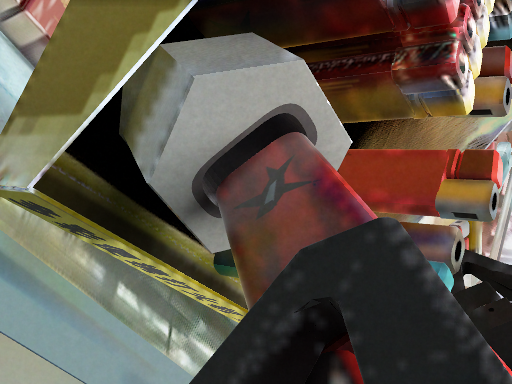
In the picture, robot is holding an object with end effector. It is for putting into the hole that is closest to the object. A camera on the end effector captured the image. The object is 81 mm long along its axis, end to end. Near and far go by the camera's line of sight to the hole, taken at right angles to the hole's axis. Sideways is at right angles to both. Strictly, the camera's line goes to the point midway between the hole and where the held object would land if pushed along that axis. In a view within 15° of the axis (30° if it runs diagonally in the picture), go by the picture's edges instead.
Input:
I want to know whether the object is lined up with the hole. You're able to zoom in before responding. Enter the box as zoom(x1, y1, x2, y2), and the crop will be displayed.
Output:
zoom(150, 10, 430, 290)
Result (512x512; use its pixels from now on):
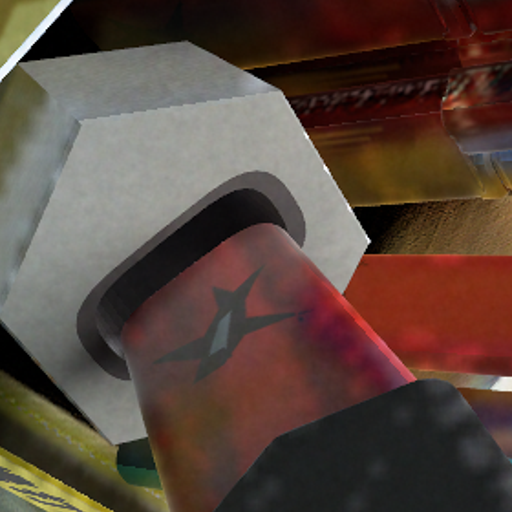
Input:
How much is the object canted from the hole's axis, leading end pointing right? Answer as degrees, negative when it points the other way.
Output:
+6
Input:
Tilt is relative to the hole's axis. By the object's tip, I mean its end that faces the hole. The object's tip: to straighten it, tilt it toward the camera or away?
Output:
Toward, by 10°.
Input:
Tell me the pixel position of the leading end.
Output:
(209, 296)
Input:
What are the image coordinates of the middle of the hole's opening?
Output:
(193, 278)
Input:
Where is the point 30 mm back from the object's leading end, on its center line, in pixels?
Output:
(268, 406)
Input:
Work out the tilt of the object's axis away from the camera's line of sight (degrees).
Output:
22 degrees
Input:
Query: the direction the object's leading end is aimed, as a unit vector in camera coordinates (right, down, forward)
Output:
[-0.17, -0.37, 0.91]
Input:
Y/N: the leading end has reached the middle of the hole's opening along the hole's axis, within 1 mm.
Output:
No
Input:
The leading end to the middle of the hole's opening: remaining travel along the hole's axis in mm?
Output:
6 mm
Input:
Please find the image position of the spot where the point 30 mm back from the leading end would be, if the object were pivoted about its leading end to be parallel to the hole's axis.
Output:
(324, 418)
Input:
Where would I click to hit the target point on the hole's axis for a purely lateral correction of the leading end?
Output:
(210, 295)
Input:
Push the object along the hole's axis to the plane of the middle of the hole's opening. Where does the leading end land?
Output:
(192, 278)
